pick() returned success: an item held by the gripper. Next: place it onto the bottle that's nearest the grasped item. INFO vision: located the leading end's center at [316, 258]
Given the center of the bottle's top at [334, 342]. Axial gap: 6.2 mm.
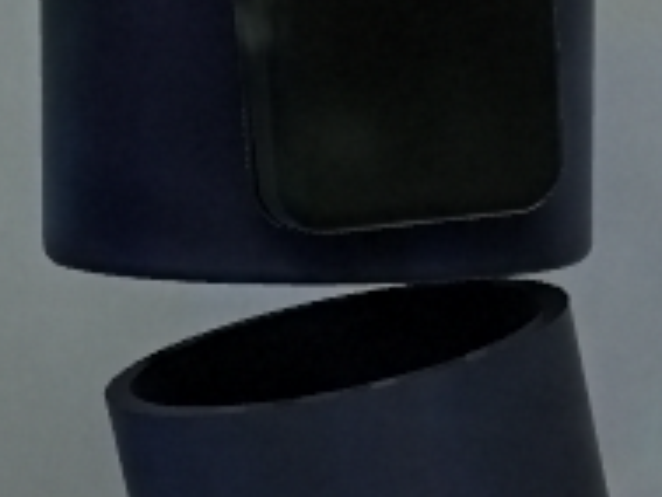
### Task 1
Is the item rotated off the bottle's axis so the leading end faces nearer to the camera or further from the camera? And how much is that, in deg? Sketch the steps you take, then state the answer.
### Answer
If it were straight, the item would be seen about 80° from end-on
It's seen about 85° from end-on
Its top leans 85 - 80 = 5° further from the camera, so its leading end points nearer to the camera
So: nearer, 5 deg
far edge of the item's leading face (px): [306, 234]
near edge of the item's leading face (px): [327, 287]
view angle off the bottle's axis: 78 deg
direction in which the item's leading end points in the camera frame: [0.01, 0.99, 0.11]
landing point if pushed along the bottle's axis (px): [332, 335]
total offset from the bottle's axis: 2.9 mm
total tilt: 13 deg
